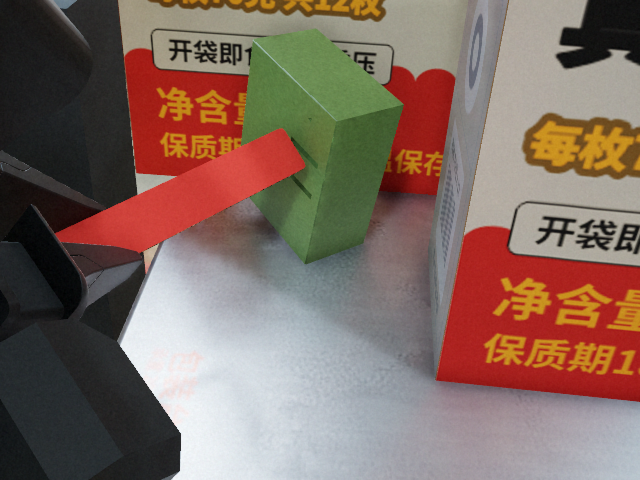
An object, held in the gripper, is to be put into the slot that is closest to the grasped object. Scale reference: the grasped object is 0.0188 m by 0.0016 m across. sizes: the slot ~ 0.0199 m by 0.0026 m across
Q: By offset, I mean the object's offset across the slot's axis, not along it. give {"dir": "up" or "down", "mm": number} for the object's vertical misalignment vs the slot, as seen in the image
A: {"dir": "up", "mm": 3.0}

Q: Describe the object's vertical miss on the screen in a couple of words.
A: Too far up

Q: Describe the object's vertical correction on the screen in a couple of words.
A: Move it down

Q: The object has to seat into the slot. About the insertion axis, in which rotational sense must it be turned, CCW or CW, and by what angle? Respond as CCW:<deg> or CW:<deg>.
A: CCW:31

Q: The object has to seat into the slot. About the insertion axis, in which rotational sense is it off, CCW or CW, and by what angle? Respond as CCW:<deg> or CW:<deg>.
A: CW:31

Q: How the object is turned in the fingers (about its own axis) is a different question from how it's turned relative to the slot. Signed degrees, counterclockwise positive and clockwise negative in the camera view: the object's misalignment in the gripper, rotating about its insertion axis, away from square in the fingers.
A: -18°

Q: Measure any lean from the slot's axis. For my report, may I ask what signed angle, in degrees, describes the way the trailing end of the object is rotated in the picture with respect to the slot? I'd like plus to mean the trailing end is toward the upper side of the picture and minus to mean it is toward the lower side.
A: -10°

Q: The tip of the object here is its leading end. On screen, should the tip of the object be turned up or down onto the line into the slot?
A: down
